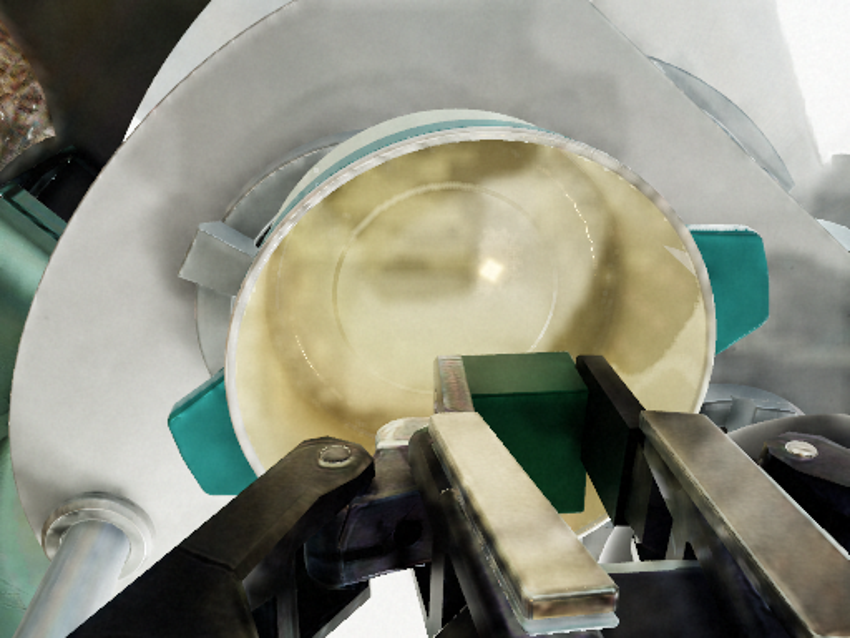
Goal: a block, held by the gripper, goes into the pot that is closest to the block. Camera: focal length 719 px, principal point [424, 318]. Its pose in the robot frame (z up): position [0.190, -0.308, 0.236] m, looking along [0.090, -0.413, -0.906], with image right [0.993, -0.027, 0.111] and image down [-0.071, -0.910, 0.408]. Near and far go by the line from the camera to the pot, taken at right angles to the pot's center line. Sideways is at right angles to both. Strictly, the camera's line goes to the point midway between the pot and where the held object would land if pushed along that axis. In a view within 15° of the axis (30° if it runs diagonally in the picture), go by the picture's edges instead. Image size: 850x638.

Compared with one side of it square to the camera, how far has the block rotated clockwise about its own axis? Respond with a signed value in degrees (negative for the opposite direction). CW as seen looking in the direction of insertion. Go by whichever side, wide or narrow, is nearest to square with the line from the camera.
+17
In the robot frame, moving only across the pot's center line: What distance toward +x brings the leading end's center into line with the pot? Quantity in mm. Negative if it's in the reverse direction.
-7.2
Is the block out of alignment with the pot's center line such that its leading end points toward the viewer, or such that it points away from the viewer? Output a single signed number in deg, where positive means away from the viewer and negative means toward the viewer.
+4
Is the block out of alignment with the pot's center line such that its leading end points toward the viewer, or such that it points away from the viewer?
Away
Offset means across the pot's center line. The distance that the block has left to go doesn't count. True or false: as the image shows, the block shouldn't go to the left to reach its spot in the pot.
False
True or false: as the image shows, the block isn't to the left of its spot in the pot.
True
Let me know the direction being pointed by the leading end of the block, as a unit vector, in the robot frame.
[0.06, -0.06, -1.00]
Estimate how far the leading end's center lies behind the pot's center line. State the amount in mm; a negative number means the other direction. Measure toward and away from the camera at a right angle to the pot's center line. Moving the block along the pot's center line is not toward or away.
+9.7
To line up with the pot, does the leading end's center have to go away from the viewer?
No
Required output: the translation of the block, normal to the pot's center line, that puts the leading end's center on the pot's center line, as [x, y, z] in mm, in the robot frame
[-7.2, 7.7, 0.0]
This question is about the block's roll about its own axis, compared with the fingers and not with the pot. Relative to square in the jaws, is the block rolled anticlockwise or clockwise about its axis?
Anticlockwise
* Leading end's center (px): [508, 410]
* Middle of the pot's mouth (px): [478, 381]
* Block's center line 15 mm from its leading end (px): [518, 440]
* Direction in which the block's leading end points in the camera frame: [-0.05, -0.36, 0.93]
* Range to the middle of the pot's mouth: 18.3 cm
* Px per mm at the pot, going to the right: 3.9
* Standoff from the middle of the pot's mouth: 2.8 mm
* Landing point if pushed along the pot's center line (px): [506, 405]
